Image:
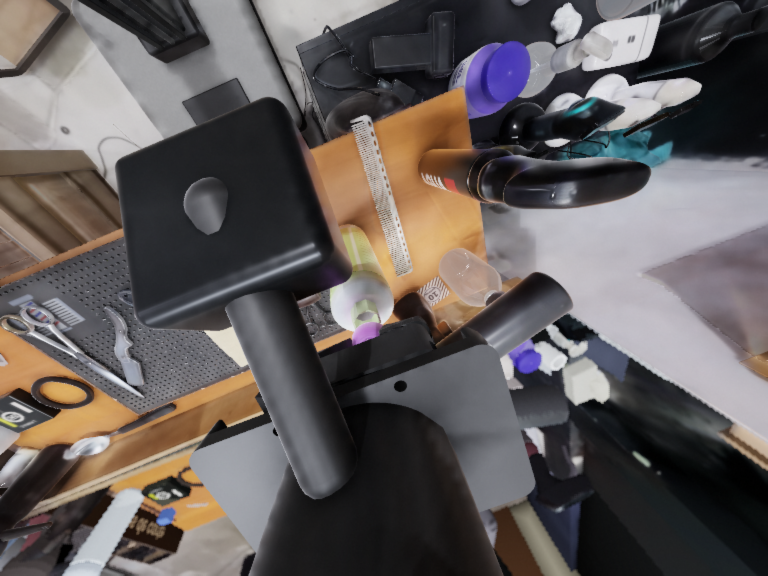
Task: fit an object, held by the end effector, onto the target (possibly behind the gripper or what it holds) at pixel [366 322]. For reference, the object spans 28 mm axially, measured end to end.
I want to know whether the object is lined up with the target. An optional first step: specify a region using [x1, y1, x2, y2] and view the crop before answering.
[310, 280, 410, 380]
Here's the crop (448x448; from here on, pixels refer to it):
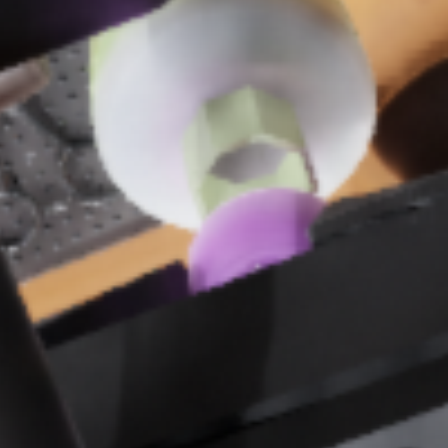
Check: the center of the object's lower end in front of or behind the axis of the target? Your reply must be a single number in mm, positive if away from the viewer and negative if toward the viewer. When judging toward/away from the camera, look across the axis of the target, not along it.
+9
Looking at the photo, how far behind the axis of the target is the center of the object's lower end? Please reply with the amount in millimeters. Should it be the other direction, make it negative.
+9
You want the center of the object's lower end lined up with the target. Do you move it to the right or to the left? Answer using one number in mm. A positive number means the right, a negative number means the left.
0
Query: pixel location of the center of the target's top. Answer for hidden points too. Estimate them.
[255, 189]
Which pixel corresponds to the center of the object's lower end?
[270, 250]
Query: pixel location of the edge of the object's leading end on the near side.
[255, 186]
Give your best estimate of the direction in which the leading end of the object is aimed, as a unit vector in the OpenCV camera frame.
[-0.17, -0.48, 0.86]
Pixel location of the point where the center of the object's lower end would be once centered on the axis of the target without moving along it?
[259, 210]
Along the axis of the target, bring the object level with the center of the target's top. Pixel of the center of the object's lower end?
[265, 228]
